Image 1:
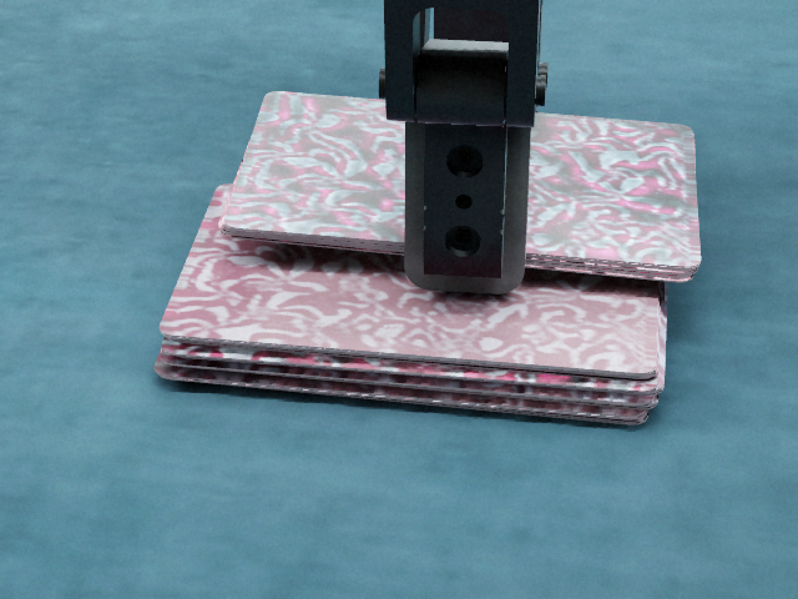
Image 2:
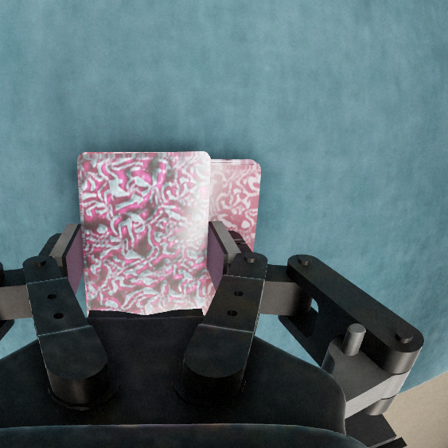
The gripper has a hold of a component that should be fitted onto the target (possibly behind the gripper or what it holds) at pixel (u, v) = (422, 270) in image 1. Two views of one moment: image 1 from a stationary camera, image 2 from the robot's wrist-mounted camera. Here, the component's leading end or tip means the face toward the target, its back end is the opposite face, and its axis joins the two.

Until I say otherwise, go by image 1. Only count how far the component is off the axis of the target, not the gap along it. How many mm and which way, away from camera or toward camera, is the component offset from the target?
24.6 mm away from the camera.
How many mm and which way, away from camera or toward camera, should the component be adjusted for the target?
24.6 mm toward the camera.
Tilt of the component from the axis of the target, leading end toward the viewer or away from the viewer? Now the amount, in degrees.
0.5° away
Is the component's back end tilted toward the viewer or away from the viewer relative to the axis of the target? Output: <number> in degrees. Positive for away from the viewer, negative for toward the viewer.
-0.5
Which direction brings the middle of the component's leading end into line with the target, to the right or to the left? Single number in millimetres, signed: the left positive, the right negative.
7.9
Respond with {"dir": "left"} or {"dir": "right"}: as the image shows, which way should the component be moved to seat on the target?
{"dir": "left"}
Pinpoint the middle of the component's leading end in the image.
(465, 185)
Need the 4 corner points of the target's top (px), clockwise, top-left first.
(217, 179), (663, 212), (659, 375), (153, 334)
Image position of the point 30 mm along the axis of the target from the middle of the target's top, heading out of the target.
(425, 128)
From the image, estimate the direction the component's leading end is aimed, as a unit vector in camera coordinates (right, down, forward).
[-0.05, 0.85, 0.53]
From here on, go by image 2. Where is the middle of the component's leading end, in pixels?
(144, 248)
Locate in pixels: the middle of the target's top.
(196, 253)
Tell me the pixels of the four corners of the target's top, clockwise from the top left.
(136, 163), (262, 163), (242, 322), (135, 325)
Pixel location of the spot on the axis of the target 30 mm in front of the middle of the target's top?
(206, 285)
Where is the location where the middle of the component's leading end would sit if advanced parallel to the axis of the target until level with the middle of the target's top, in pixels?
(144, 243)
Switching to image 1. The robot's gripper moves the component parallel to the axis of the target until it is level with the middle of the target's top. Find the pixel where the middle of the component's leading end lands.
(464, 208)
